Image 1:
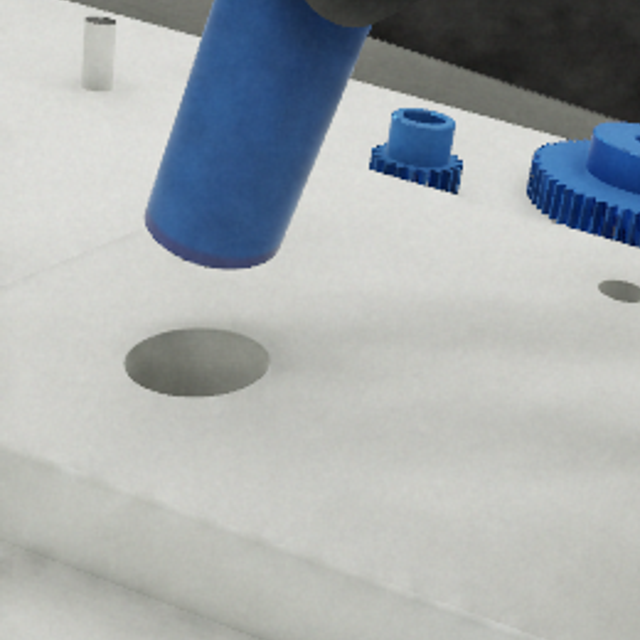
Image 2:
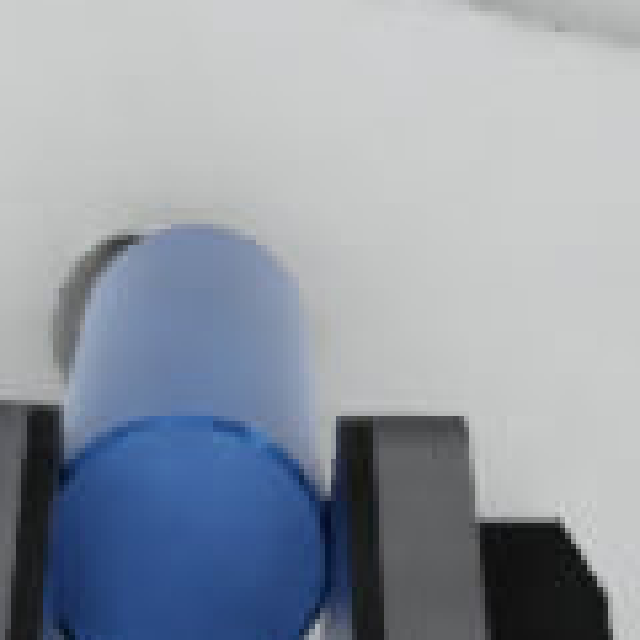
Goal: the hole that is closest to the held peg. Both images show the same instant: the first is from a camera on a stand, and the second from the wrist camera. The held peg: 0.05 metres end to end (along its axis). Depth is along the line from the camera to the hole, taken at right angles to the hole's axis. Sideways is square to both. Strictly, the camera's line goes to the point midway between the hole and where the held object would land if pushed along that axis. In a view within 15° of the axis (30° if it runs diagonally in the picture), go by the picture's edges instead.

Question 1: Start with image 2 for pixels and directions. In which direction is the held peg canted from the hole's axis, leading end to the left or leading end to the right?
Right
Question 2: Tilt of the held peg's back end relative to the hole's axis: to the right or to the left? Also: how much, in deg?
8 deg left
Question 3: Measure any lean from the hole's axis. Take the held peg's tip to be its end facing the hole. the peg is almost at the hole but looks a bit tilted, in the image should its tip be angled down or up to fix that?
its tip should be angled down.
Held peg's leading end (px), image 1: (214, 230)
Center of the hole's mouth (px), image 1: (199, 359)
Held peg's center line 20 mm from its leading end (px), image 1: (264, 96)
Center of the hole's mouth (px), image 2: (160, 333)
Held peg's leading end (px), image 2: (196, 332)
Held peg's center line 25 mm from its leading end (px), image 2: (193, 429)
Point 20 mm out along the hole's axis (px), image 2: (196, 329)
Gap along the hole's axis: 0.0182 m
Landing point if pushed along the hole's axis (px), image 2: (163, 335)
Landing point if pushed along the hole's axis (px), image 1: (201, 359)
